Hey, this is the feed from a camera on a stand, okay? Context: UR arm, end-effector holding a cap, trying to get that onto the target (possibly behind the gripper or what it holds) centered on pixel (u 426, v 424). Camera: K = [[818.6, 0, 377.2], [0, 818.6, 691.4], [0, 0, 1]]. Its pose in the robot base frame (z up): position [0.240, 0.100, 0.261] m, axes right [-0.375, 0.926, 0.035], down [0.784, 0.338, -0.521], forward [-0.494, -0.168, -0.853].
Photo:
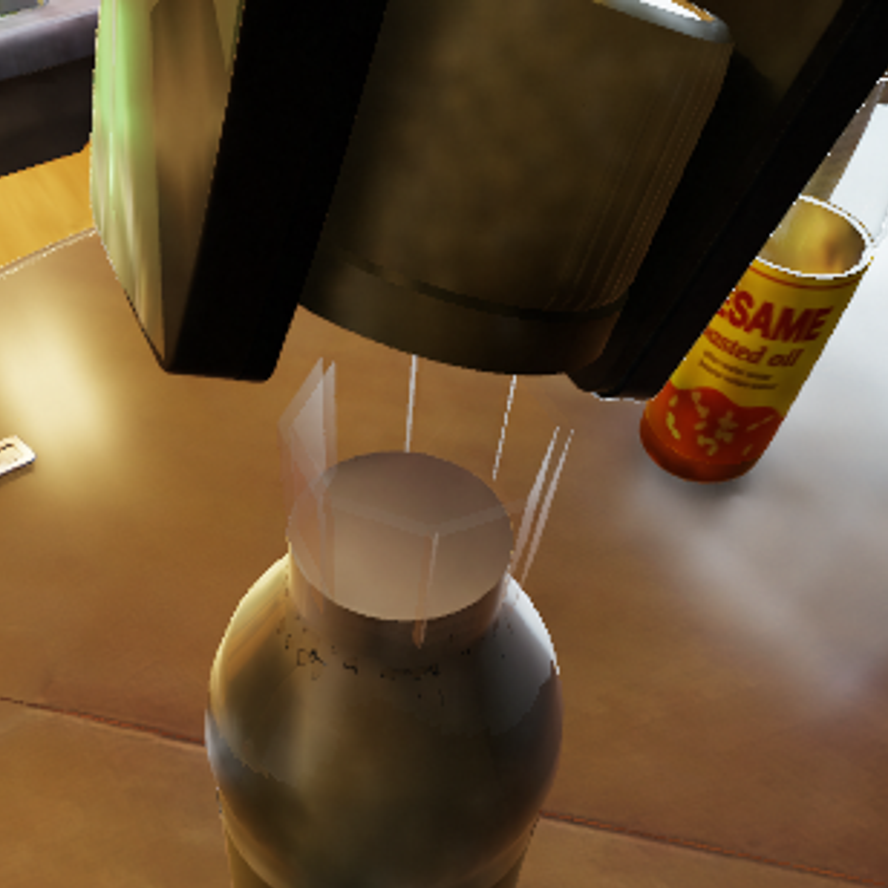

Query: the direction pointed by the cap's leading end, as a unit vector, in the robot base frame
[0.27, -0.16, -0.95]
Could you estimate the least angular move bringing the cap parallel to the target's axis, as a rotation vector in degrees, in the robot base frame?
[9, 16, 0]
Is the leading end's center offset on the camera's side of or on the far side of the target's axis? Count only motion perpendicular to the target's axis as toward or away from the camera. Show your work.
Leading end at (414, 262), target at (426, 424)
Gap along the axis ≈ 15.0 mm
Pushed straight on, it lands at (402, 414)
Its miss has a component of 7.5 px away from the camera
Scale that way ≈ 7.11 px/mm
Offset = 7.5 / 7.11 = 1.1 mm
Answer: far side
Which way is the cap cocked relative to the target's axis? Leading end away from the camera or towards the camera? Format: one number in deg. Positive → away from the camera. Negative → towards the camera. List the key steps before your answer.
If it were straight, the cap would be seen about 59° from end-on
It's seen about 72° from end-on
Its top leans 72 - 59 = 13° away from the camera, so its leading end points towards the camera
Answer: -13
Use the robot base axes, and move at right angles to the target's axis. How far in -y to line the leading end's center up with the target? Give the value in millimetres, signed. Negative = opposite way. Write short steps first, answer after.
Move right ≈ 2.3 mm, along [-0.30, 0.96, 0.00]
Move away from the camera ≈ -1.1 mm, along [-0.96, -0.30, 0.00]
y: 2.3 × 0.96 + -1.1 × -0.3 = 2.5 mm
Answer: -2.5
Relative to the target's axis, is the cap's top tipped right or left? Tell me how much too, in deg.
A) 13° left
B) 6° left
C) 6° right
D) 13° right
D
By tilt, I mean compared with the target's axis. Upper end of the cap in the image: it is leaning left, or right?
right
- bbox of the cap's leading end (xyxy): [206, 171, 604, 376]
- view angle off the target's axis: 50°
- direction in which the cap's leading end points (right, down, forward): [-0.28, 0.65, 0.70]
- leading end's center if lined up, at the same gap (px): (442, 272)
